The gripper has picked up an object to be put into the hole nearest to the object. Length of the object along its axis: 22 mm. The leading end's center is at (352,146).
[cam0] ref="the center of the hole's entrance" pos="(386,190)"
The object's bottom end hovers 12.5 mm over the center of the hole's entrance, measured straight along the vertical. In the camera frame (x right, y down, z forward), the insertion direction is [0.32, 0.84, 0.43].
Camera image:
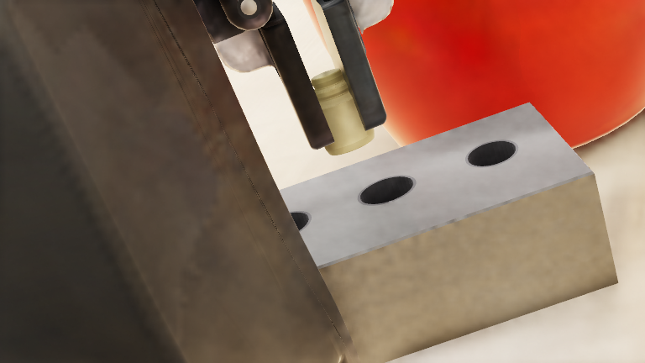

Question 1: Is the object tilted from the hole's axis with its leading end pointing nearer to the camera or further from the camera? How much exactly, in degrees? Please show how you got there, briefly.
Leading end at (352,146)
20 mm back along its center line: (327,80)
If it were straight, that would be at (329,82)
The difference has a component of 3.7 px further from the camera
At about 1.27 px/mm, that's 3.7 / 1.27 = 2.9 mm
Its rear end leans asin(2.9 / 20) = 8° that way, so its leading end points nearer to the camera
Answer: 8° nearer

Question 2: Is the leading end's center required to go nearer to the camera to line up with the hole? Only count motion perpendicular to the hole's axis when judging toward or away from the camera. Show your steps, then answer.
Leading end at (352,146), hole at (386,190)
Gap along the axis ≈ 12.5 mm
Pushed straight in, it lands at (365,184)
Its miss has a component of 12.2 px further from the camera
Scale that way ≈ 1.63 px/mm
Offset = 12.2 / 1.63 = 7.5 mm
Answer: Yes

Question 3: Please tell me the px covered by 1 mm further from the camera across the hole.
1.7

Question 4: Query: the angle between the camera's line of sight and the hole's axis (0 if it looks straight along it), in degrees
62

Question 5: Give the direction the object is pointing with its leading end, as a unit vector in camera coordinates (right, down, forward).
[0.34, 0.89, 0.30]

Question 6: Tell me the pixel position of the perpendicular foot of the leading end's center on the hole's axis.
(373,151)
